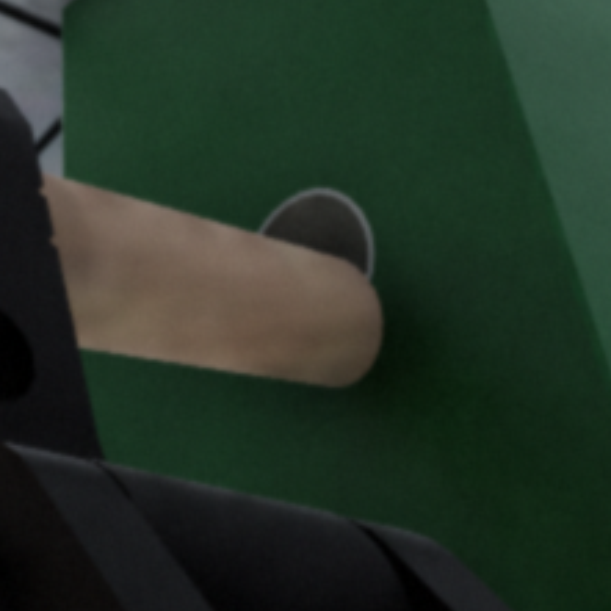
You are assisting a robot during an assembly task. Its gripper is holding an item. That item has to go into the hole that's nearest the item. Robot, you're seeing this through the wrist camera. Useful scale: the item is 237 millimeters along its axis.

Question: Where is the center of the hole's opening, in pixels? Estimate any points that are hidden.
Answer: (305, 267)
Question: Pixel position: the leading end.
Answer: (340, 322)
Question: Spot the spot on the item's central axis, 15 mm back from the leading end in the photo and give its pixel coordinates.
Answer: (225, 296)
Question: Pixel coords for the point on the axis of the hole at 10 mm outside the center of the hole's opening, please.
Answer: (237, 229)
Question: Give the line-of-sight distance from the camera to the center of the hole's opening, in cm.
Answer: 16.0 cm
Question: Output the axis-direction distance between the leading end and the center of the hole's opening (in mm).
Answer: 2.8
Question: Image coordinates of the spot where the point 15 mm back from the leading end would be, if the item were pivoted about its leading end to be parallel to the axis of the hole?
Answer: (230, 260)
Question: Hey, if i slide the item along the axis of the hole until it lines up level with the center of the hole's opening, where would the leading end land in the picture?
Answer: (360, 333)
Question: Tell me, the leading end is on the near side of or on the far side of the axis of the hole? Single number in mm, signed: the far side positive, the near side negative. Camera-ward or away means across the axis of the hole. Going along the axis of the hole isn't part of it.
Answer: -10.9
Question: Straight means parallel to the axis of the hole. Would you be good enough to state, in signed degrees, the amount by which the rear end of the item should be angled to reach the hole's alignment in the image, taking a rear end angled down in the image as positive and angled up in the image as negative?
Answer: -12.2°
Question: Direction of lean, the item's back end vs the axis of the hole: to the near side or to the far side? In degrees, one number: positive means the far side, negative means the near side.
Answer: -4.6
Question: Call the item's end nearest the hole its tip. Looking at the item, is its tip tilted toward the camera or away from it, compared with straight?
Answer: away
